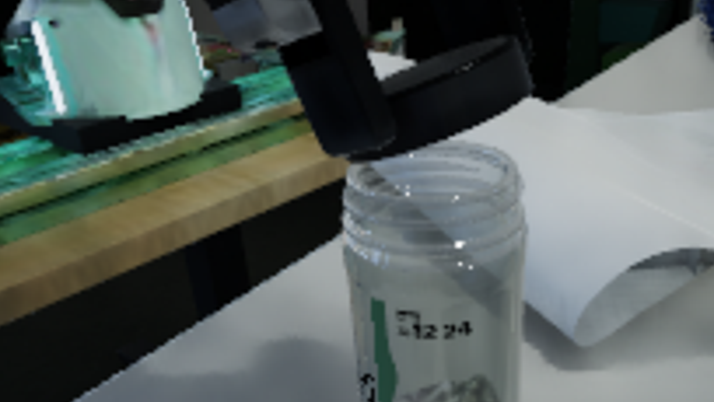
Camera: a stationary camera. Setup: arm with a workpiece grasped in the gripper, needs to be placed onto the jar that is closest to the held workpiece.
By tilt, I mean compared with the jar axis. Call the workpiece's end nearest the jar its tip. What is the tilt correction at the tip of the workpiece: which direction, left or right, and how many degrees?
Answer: Left, 19°

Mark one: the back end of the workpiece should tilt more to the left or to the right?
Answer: right

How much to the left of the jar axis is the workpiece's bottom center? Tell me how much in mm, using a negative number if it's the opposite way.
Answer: -2.0

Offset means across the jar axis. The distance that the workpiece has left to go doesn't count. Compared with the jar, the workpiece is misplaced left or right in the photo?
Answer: Right

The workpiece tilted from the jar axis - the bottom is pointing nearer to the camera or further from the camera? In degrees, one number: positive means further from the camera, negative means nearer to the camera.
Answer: -8

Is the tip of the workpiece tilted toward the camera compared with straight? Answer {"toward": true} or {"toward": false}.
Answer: {"toward": true}

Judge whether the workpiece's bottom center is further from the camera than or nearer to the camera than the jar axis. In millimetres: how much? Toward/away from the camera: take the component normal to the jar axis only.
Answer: Unclear from this view: probably between 3.0 mm further and 14.0 mm further. A closer look or another angle would help.
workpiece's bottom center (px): (438, 123)
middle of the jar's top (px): (432, 166)
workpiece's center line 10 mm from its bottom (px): (424, 84)
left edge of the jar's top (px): (344, 169)
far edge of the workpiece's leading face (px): (441, 106)
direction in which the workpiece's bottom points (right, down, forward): [0.35, 0.85, 0.39]
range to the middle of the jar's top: 20.5 cm
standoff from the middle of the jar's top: 8.8 mm
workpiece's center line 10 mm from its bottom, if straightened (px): (437, 82)
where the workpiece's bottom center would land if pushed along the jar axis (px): (439, 157)
